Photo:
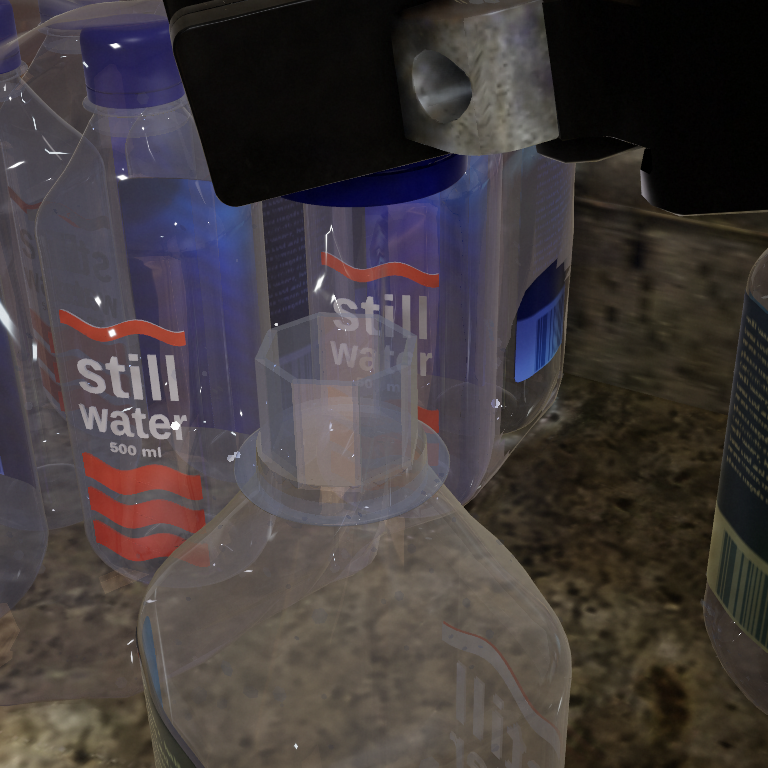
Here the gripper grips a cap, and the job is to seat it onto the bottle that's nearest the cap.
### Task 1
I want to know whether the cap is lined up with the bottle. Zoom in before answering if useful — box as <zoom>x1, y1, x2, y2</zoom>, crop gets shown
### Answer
<zoom>170, 30, 530, 390</zoom>
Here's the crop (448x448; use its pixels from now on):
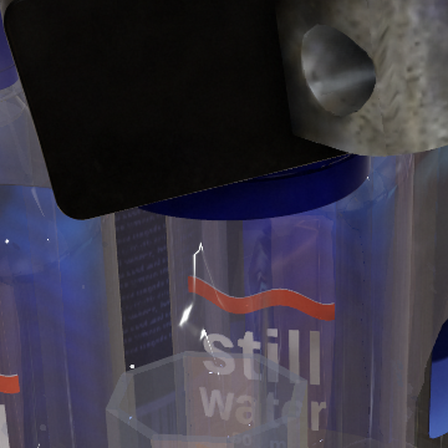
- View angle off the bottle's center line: 62°
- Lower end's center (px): [233, 170]
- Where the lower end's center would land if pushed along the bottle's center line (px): [240, 392]
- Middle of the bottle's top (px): [207, 394]
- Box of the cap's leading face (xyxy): [98, 126, 370, 221]
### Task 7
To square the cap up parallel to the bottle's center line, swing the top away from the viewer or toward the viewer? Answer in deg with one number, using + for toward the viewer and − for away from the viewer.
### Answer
-1
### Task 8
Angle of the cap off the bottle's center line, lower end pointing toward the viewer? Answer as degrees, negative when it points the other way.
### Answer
-1
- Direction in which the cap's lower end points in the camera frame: [0.02, 0.87, 0.50]
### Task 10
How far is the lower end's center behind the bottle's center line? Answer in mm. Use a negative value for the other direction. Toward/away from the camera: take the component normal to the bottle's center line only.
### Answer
0.3
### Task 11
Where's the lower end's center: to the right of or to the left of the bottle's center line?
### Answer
Right
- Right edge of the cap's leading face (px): [369, 166]
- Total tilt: 1°
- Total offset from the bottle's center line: 3.8 mm
